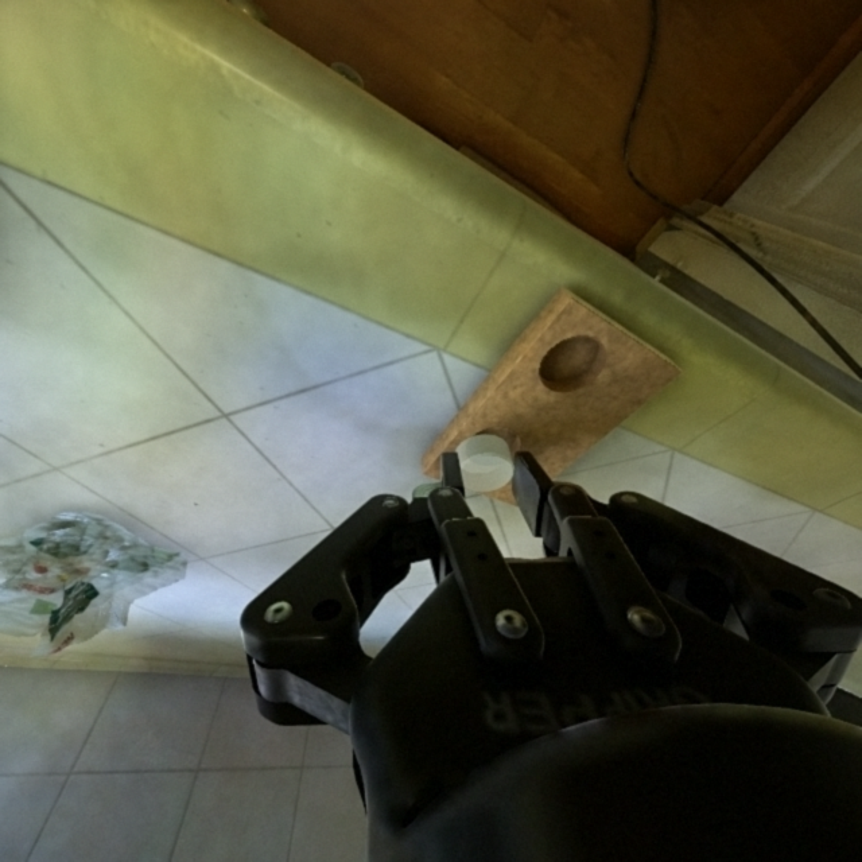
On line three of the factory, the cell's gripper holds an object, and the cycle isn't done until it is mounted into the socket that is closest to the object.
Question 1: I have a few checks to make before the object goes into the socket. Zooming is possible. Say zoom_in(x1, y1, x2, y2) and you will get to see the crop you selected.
zoom_in(420, 360, 560, 500)
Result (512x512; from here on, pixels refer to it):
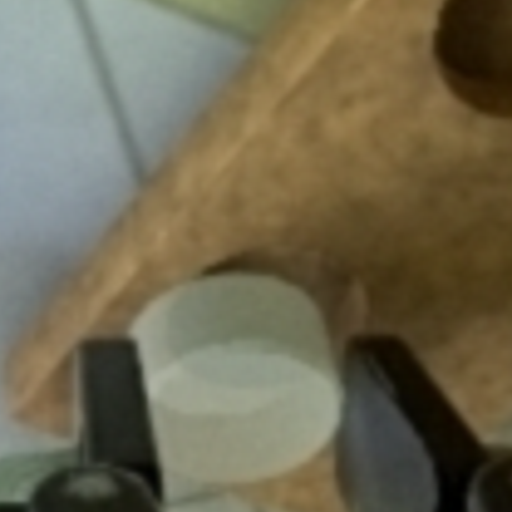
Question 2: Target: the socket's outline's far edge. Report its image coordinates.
[279, 386]
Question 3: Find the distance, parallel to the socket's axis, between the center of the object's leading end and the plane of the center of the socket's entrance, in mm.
5.9 mm
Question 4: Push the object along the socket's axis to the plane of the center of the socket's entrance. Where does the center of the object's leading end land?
[218, 316]
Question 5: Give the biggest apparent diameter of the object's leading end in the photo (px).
204 px
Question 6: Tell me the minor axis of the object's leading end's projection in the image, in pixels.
140 px
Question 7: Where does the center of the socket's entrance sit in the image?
[265, 322]
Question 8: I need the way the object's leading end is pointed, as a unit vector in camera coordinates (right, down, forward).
[-0.03, -0.66, 0.75]
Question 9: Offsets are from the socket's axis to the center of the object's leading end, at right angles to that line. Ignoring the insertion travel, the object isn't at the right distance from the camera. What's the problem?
It's too close to the camera.
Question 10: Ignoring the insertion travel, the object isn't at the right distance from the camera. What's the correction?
Move it farther from the camera.
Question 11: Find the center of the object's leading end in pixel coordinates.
[225, 347]
